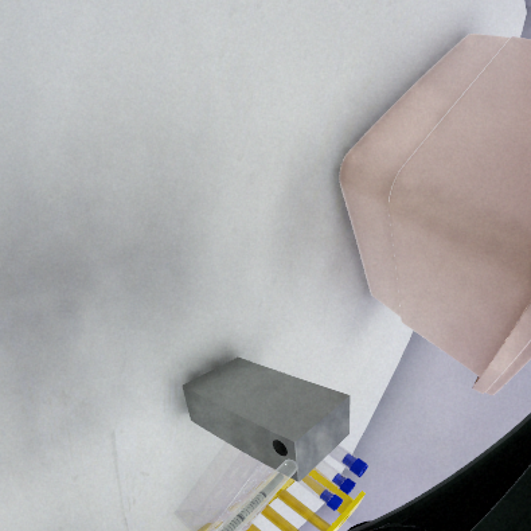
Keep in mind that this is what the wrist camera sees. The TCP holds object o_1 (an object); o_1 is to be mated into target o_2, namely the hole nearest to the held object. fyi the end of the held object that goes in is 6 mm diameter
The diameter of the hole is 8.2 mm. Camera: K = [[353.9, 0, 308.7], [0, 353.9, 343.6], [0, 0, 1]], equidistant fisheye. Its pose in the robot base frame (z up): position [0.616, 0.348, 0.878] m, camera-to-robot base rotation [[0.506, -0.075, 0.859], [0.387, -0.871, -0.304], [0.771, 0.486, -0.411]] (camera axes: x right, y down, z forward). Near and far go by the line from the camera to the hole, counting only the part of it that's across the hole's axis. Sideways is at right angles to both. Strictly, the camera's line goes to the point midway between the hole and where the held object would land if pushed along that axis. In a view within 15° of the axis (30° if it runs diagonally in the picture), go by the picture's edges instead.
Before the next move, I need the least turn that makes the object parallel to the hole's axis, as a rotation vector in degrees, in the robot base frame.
[2, -5, -1]
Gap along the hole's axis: 0.0046 m
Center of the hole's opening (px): (279, 448)
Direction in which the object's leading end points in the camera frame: [0.54, -0.39, 0.75]
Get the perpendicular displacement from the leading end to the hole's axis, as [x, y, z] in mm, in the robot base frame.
[1.3, -3.9, -10.2]
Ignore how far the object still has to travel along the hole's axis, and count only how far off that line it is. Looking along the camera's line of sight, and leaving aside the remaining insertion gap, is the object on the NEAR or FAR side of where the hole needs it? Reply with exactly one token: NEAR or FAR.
NEAR
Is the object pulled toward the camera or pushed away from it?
pulled
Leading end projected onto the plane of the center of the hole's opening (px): (300, 456)
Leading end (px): (293, 463)
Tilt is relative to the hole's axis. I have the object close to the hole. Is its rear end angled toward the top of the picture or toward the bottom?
Bottom
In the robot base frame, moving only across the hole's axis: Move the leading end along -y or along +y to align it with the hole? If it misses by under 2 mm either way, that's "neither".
-y
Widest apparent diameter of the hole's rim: 20 px
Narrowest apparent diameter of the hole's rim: 10 px
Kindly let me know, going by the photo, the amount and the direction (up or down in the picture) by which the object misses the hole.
Down, 8.1 mm
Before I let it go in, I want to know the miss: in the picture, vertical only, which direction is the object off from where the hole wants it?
Down
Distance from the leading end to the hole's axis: 0.0110 m
